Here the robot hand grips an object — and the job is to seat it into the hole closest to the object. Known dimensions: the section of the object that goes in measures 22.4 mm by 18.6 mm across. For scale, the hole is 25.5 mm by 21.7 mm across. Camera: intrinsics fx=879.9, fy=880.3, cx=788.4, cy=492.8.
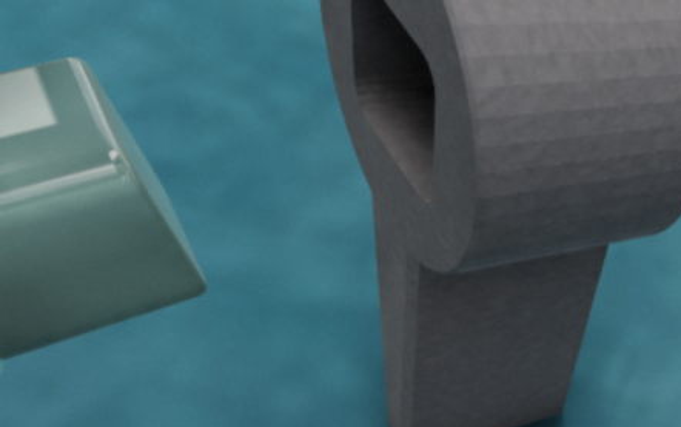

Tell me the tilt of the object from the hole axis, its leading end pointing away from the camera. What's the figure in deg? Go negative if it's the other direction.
-10
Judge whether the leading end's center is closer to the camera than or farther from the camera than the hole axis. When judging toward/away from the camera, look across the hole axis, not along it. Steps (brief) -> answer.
Leading end at [149, 177], hole at [391, 88]
Gap along the axis ≈ 32.0 mm
Pushed straight in, it lands at [438, 146]
Its miss has a component of 32.4 px closer to the camera
Scale that way ≈ 2.73 px/mm
Offset = 32.4 / 2.73 = 11.9 mm
Final answer: Closer
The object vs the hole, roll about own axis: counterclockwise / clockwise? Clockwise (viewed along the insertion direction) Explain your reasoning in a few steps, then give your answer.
Across its leading end, its midline runs from [99, 98] to [190, 244]
Matched to the hole, that would run from [102, 103] to [188, 239]
So it's rolled about 5° counterclockwise
Final answer: Counterclockwise
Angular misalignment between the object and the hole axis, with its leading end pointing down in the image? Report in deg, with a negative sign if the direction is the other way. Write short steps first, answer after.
Leading end at [149, 177]
10 mm back along its center line: [44, 206]
If it were straight, that would be at [34, 189]
The difference has a component of 19.3 px down in the image
At about 11.01 px/mm, that's 19.3 / 11.01 = 1.8 mm
Its back end leans asin(1.8 / 10) = 10° that way, so its leading end points up in the image
Final answer: -10
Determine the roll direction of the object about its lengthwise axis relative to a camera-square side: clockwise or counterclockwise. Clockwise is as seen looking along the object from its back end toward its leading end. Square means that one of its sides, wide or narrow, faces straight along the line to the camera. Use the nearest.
Clockwise
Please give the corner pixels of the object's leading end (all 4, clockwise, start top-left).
[74, 40], [165, 188], [218, 305], [127, 163]
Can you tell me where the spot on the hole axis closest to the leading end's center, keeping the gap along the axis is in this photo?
[108, 106]
